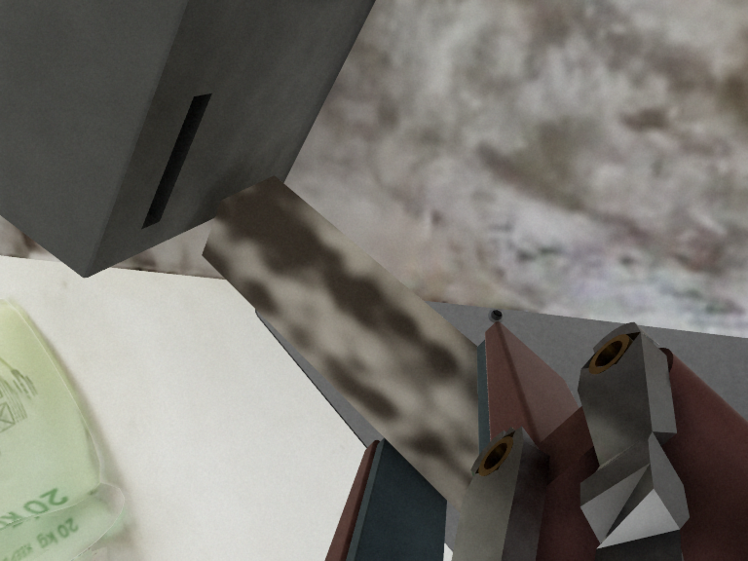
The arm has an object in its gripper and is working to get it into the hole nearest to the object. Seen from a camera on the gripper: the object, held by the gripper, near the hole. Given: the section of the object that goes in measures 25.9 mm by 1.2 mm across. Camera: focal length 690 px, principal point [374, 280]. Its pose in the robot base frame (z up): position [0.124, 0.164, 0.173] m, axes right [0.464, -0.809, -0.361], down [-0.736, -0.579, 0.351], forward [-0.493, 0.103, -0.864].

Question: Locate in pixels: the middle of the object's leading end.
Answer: [221, 200]

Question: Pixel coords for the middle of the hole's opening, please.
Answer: [175, 163]

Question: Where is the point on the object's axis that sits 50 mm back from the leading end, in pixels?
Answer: [387, 352]

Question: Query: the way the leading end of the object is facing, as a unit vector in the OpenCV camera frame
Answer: [-0.74, -0.68, -0.02]

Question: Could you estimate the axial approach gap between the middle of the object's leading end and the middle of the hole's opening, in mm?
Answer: 4 mm

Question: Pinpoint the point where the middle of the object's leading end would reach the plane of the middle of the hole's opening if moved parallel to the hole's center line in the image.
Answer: [206, 189]

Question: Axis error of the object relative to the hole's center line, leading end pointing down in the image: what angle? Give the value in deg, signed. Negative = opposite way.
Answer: -7

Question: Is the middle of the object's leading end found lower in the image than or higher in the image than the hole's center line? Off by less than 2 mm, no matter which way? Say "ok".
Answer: ok

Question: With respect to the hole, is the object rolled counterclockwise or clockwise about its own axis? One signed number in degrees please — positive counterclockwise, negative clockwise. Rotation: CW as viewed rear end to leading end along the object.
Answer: -27

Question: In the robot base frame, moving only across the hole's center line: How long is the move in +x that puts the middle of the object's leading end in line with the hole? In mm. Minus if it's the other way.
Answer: 11

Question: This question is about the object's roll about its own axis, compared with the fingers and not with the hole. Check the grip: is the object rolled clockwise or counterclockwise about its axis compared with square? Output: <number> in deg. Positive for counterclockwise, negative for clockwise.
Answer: -15

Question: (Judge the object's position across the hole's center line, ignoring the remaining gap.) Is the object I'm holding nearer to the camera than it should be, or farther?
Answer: It's farther than it should be.

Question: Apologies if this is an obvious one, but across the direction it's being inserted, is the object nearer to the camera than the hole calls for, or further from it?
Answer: further

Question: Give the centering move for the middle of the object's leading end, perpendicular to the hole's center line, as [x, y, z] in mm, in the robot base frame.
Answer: [11.4, 0.0, 17.5]

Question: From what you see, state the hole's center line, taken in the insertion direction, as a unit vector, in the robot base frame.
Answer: [0.00, 1.00, 0.00]

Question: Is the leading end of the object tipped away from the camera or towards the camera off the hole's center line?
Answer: towards

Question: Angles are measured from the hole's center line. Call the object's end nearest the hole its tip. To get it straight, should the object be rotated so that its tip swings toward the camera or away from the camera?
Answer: Away from the camera

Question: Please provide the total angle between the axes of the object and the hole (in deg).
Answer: 10°
